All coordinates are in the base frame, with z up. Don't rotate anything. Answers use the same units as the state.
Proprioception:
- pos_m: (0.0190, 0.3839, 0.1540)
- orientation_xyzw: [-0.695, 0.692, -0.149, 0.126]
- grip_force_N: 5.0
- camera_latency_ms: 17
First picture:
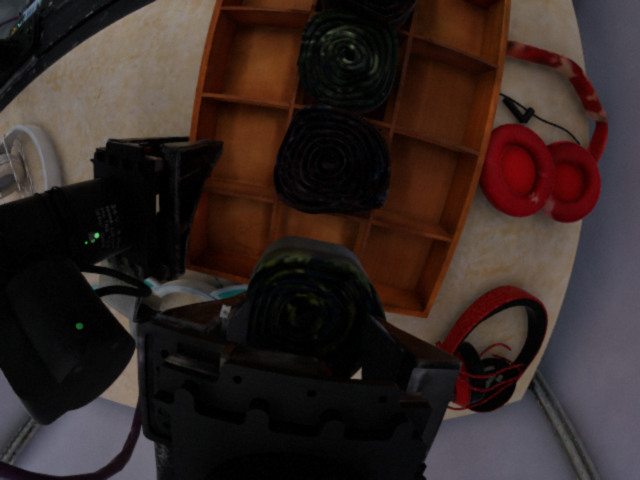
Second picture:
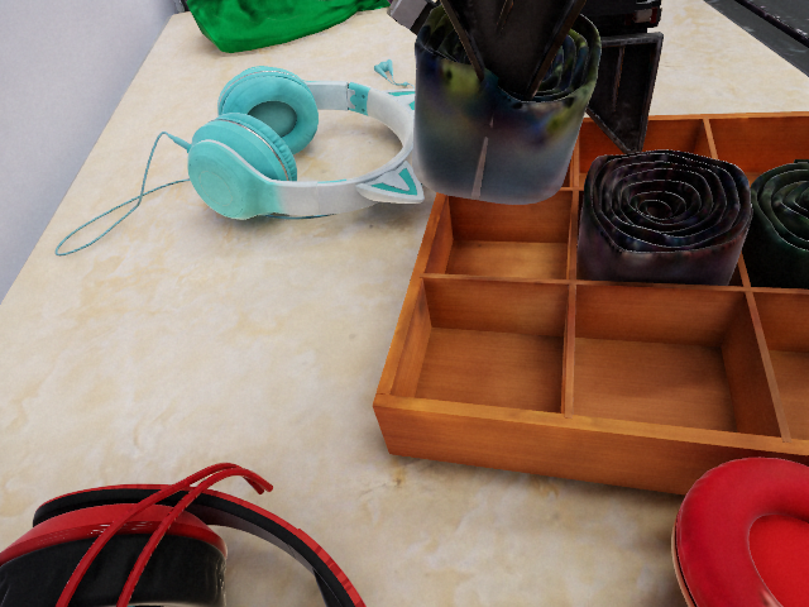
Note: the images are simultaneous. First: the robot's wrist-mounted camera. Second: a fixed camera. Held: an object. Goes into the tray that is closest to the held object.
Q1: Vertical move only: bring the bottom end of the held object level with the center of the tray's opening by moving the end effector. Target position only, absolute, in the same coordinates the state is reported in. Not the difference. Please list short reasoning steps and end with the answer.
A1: Now at (0.0190, 0.3839, 0.1540)
Move by (0.0000, 0.0000, -0.0533)
x: 0.0190 + 0.0000 = 0.0190
y: 0.3839 + 0.0000 = 0.3839
z: 0.1540 - 0.0533 = 0.1007
So: (0.0190, 0.3839, 0.1007)

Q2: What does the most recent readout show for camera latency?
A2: 17 ms

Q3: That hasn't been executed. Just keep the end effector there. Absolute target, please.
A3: (0.0190, 0.3839, 0.1540)
